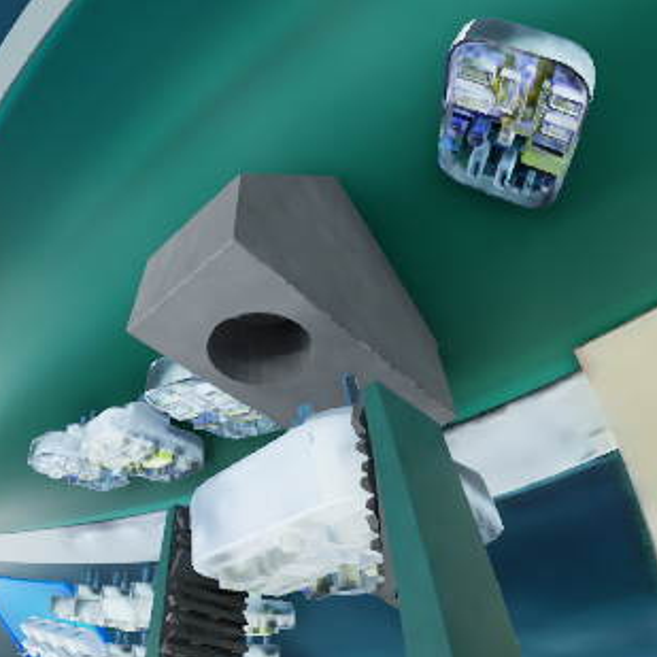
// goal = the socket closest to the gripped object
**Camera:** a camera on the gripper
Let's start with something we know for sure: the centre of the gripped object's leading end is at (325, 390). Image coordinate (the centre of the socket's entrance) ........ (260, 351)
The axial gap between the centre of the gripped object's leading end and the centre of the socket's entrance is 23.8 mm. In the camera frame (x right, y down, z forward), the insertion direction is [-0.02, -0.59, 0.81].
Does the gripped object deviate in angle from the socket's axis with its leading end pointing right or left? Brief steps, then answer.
Leading end at (325, 390)
50 mm back along its center line: (358, 530)
If it were straight, that would be at (338, 531)
The difference has a component of 20.7 px right
At about 3.7 px/mm, that's 20.7 / 3.7 = 5.6 mm
Its rear end leans asin(5.6 / 50) = 6° that way, so its leading end points left
Final answer: Left

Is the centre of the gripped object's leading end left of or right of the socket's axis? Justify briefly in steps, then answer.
Leading end at (325, 390), socket at (260, 351)
Gap along the axis ≈ 23.8 mm
Pushed straight in, it lands at (320, 338)
Its miss has a component of 60.7 px right
Scale that way ≈ 2.73 px/mm
Offset = 60.7 / 2.73 = 22.2 mm
Final answer: Right

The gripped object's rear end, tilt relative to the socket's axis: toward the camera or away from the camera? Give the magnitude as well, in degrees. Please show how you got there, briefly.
If it were straight, the gripped object would be seen about 52° from end-on
It's seen about 54° from end-on
Its rear end leans 54 - 52 = 2° away from the camera, so its leading end points toward the camera
Final answer: Away, 2°

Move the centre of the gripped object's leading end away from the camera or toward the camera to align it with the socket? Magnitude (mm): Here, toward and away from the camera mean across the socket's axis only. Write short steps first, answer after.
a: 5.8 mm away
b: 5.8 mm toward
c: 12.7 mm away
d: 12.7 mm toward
Leading end at (325, 390), socket at (260, 351)
Gap along the axis ≈ 23.8 mm
Pushed straight in, it lands at (320, 338)
Its miss has a component of 10.7 px toward the camera
Scale that way ≈ 1.86 px/mm
Offset = 10.7 / 1.86 = 5.8 mm
Final answer: a

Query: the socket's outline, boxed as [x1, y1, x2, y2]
[206, 312, 314, 385]

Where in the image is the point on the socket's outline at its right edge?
(314, 349)

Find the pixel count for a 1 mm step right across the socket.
2.7

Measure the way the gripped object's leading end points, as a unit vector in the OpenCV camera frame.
[-0.13, -0.59, 0.79]

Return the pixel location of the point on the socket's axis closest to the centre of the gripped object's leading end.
(259, 403)
